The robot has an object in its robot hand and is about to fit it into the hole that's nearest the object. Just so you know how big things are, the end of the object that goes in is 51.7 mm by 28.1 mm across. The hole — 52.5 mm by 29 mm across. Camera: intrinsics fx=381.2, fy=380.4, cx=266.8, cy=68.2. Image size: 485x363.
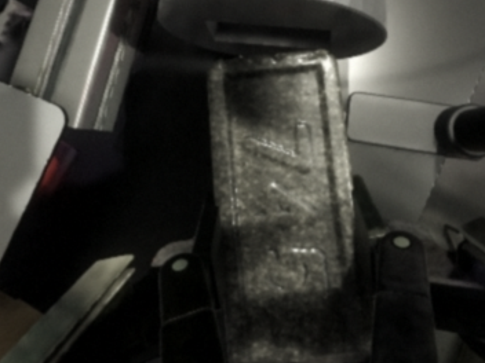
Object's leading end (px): (270, 58)
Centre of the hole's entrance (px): (271, 36)
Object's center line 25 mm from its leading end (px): (276, 118)
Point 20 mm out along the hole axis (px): (266, 83)
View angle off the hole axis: 74 degrees
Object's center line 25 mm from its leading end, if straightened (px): (264, 118)
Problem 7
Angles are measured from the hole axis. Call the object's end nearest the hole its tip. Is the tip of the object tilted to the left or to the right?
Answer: The tip is tilted to the left.
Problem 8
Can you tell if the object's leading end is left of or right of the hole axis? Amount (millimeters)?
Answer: Right, 0.6 mm
